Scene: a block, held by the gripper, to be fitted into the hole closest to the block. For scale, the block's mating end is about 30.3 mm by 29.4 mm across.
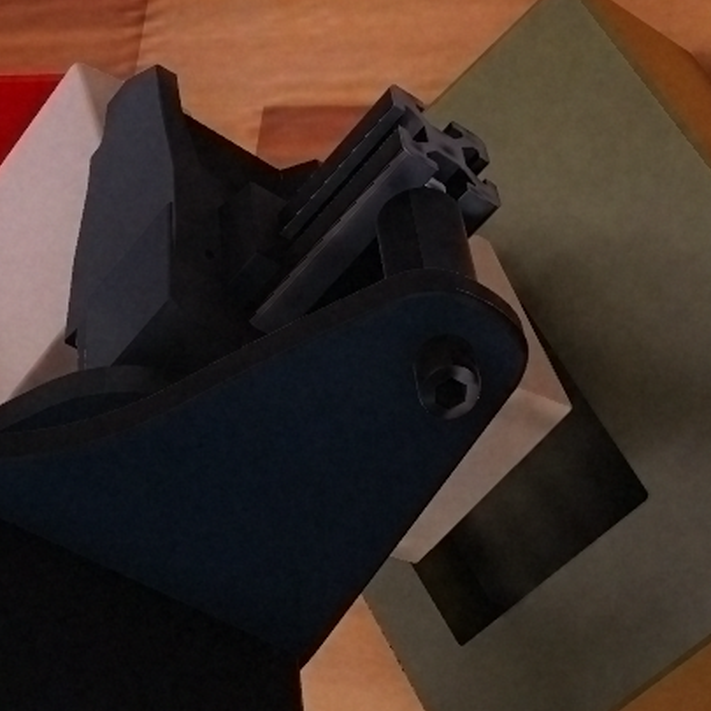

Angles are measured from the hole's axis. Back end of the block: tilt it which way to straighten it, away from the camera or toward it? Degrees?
Toward the camera, 16°

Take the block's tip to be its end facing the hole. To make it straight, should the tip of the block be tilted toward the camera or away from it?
The tip should be tilted 16° away from the camera.

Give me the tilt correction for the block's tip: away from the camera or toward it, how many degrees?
Away from the camera, 16°

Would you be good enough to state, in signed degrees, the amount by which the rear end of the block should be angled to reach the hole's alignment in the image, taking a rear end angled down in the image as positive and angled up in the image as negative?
+3°

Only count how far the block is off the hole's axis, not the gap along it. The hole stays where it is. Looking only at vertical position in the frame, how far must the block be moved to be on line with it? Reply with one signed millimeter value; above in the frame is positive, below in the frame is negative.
-7.6 mm
